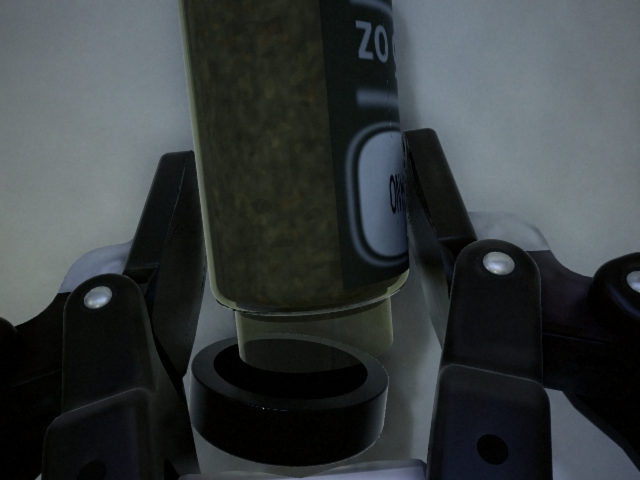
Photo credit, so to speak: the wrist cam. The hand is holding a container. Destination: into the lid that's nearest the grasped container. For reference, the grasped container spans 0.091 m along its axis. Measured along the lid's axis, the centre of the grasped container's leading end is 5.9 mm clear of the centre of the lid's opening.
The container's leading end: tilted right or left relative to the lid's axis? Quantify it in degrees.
Right, 11°
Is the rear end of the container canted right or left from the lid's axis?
Left
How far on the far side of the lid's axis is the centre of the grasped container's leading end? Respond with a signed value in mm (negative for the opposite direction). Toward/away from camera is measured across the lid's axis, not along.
-0.4
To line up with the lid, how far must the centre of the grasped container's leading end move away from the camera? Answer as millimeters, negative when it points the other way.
0.4
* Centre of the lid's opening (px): (291, 364)
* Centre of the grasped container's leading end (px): (316, 342)
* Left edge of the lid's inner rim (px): (214, 357)
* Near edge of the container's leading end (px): (315, 372)
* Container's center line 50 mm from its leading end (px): (295, 117)
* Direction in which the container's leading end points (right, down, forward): [0.09, 0.99, 0.13]
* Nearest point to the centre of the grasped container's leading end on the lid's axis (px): (293, 340)
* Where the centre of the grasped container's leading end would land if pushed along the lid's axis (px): (313, 367)
